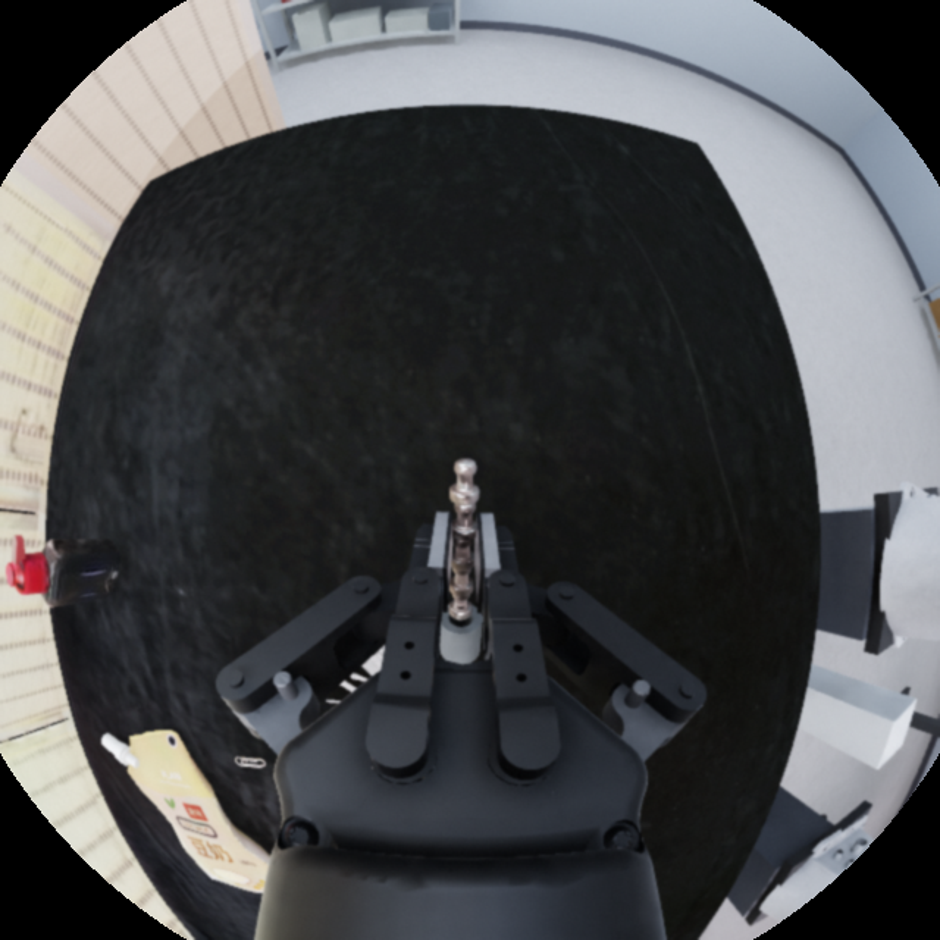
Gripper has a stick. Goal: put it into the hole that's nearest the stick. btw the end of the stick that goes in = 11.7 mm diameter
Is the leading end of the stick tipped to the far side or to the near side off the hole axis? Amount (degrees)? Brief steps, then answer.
Leading end at [460, 612]
50 mm back along its center line: [463, 530]
If it were straight, that would be at [462, 531]
The difference has a component of 1.4 px to the far side
At about 1.43 px/mm, that's 1.4 / 1.43 = 1.0 mm
Its back end leans asin(1.0 / 50) = 1° that way, so its leading end points to the near side
Answer: Near side, 1°
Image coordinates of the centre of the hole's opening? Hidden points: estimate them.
[460, 617]
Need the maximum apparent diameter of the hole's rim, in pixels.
25 px
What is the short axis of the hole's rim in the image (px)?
18 px
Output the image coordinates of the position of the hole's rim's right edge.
[473, 618]
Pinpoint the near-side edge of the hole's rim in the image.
[460, 627]
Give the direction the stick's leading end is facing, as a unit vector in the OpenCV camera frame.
[-0.04, 0.90, 0.43]
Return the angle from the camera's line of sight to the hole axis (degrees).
41°
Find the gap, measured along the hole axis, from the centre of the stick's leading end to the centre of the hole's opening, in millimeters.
5.7 mm
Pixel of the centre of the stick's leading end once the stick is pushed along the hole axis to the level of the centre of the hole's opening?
[460, 620]
